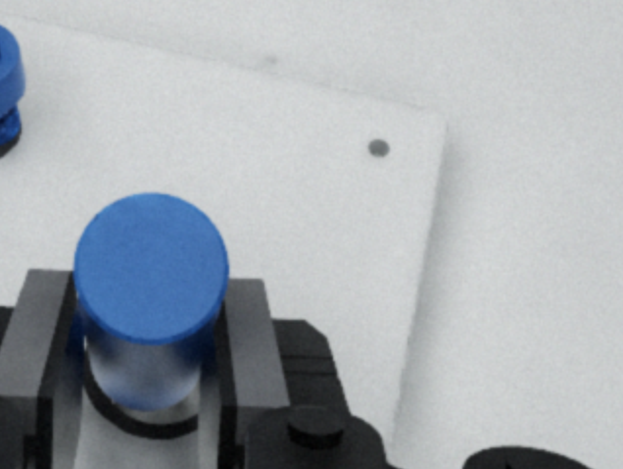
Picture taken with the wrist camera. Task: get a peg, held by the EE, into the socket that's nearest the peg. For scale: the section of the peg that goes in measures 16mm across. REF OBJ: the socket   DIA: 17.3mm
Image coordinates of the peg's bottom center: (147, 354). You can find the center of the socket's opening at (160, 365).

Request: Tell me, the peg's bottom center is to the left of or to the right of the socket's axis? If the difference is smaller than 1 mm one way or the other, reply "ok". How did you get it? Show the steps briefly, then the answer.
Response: Bottom at (147, 354), socket at (160, 365)
Gap along the axis ≈ 3.2 mm
Pushed straight in, it lands at (146, 363)
Its miss has a component of 13.9 px to the left
Scale that way ≈ 7.07 px/mm
Offset = 13.9 / 7.07 = 2.0 mm
Answer: Left

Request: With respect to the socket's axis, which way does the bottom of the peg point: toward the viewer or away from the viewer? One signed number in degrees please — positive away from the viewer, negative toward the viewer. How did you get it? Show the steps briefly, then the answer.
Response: If it were straight, the peg would be seen about 25° from end-on
It's seen about 10° from end-on
Its top leans 25 - 10 = 15° toward the viewer, so its bottom points away from the viewer
Answer: 15
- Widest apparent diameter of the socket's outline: 123 px
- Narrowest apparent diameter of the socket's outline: 113 px
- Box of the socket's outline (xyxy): [99, 311, 222, 424]
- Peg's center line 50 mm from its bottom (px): (148, 266)
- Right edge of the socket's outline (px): (222, 368)
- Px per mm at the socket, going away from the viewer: 6.5
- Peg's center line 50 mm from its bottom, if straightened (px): (152, 153)
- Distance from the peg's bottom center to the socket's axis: 2.0 mm
